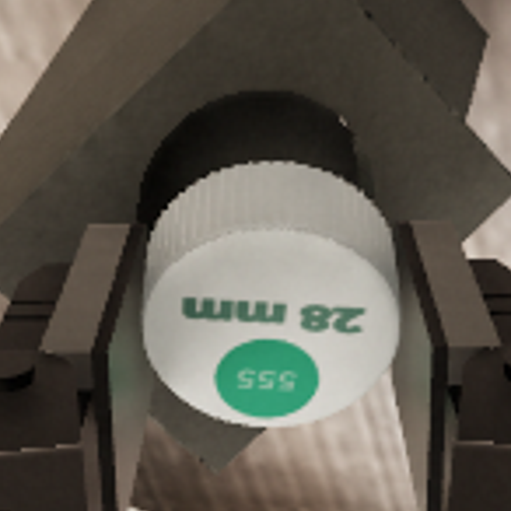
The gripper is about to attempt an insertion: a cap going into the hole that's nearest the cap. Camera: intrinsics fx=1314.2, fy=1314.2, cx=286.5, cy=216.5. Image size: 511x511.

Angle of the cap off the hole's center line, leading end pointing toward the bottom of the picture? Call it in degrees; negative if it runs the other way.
-14
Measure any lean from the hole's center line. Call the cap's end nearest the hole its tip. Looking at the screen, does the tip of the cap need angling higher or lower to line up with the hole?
Lower
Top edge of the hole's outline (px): [257, 89]
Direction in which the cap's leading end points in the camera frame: [-0.02, -0.56, 0.83]
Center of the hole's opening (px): [258, 208]
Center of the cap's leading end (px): [271, 266]
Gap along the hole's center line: 15.2 mm
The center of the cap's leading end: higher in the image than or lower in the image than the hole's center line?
Lower
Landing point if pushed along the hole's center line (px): [245, 225]
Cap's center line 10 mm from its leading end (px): [271, 316]
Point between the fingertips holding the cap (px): [270, 317]
